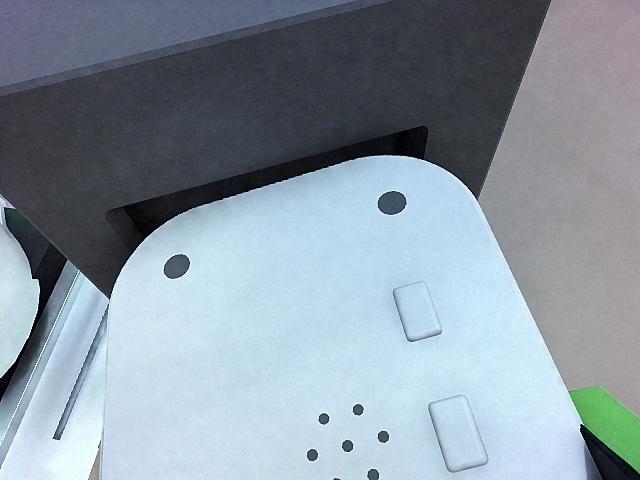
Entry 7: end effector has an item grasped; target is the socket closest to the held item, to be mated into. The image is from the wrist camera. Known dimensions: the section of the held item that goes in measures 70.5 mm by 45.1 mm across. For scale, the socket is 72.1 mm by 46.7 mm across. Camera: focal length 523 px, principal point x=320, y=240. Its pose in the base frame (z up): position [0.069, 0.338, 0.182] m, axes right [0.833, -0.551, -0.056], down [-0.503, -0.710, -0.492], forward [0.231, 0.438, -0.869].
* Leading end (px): x=299, y=236
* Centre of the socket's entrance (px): x=283, y=223
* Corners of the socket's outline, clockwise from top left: x=100, y=212, x=430, y=123, x=410, y=232, x=169, y=301
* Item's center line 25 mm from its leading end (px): x=318, y=327
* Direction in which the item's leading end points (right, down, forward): [-0.19, -0.80, 0.57]
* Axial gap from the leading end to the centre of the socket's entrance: 4.8 mm
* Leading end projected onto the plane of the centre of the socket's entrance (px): x=294, y=220

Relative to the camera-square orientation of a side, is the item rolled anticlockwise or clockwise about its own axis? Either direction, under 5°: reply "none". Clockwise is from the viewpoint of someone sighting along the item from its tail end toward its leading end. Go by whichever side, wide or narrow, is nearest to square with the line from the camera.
Anticlockwise

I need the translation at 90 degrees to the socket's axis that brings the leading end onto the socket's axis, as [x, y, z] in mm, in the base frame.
[-2.9, 0.9, -0.1]

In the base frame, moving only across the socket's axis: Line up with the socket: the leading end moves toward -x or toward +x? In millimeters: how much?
-x, 2.9 mm

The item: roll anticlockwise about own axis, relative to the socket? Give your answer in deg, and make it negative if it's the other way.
+9

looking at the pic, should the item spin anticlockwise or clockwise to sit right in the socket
clockwise

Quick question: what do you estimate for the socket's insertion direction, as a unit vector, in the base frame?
[0.29, 0.96, 0.00]

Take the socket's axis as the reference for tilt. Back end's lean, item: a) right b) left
b

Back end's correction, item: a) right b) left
a

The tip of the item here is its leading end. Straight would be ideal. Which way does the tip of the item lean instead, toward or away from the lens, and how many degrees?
Away from the lens, 6°

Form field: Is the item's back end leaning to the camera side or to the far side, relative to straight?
The back end leans 6° to the camera side.
